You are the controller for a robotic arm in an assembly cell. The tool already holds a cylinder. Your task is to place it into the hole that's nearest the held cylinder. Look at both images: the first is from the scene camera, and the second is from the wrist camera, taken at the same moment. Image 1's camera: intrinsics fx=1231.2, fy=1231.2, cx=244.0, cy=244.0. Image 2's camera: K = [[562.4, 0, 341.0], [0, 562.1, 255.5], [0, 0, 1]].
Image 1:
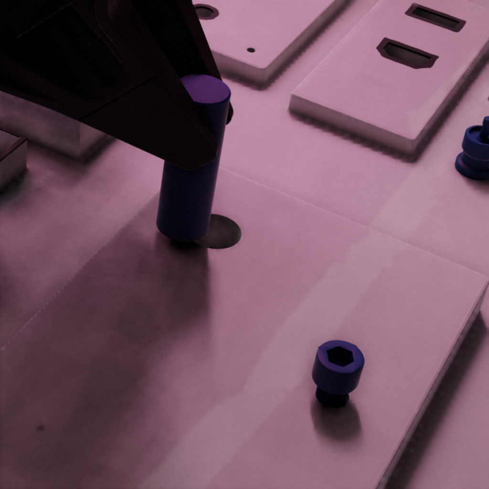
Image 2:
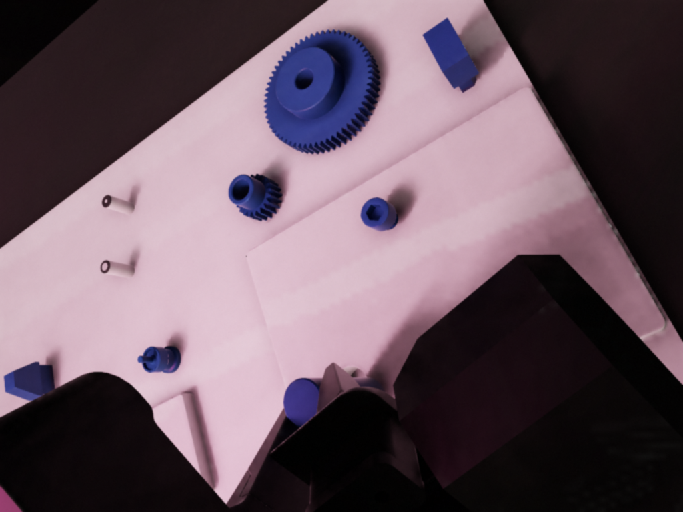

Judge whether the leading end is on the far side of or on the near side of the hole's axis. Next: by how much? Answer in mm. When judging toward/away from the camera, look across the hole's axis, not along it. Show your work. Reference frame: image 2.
Image 2: leading end at (368, 397), hole at (350, 386)
Image 1: leading end at (182, 226), hole at (214, 230)
Let g be the gap along the axis, d the offset away from image 2's camera, and s the offset downward in image 2
s ≈ 4.8 mm
In image 2 it looks -7.0 mm out along the axis: 0.46 g + 0.89 d - 0.02 s = -7.0
In image 1 it looks 0.0 mm out along the axis: 0.78 g + 0.48 d + 0.4 s = 0.0
Solving: g = 3.4 mm, d = -9.5 mm
Final answer: near side, 9.5 mm

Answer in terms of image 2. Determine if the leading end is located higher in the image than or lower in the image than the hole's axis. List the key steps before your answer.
Leading end at (368, 397), hole at (350, 386)
Gap along the axis ≈ 3.6 mm
Pushed straight in, it lands at (372, 397)
Its miss has a component of 11.8 px toward the bottom of the picture
Scale that way ≈ 2.46 px/mm
Offset = 11.8 / 2.46 = 4.8 mm
Final answer: lower

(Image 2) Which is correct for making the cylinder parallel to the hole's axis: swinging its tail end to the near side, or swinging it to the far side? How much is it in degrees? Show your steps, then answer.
Leading end at (368, 397)
30 mm back along its center line: (331, 400)
If it were straight, that would be at (332, 400)
The difference has a component of 1.6 px to the far side
At about 2.4 px/mm, that's 1.6 / 2.4 = 0.7 mm
Its tail end leans asin(0.7 / 30) = 1° that way, so its leading end points to the near side
Final answer: near side, 1 deg

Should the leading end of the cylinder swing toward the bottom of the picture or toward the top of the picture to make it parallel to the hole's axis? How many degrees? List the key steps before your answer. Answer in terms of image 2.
Leading end at (368, 397)
30 mm back along its center line: (331, 400)
If it were straight, that would be at (332, 400)
The difference has a component of 0.6 px toward the top of the picture
At about 2.84 px/mm, that's 0.6 / 2.84 = 0.2 mm
Its tail end leans asin(0.2 / 30) = 0° that way
Final answer: 0 deg
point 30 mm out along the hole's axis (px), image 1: (226, 152)
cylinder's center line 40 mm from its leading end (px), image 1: (199, 116)
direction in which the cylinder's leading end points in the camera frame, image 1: [-0.15, 0.77, 0.62]
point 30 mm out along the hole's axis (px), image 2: (314, 388)
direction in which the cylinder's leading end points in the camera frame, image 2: [0.49, 0.18, 0.85]
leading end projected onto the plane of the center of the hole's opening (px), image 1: (181, 235)

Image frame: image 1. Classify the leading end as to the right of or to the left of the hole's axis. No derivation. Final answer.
left
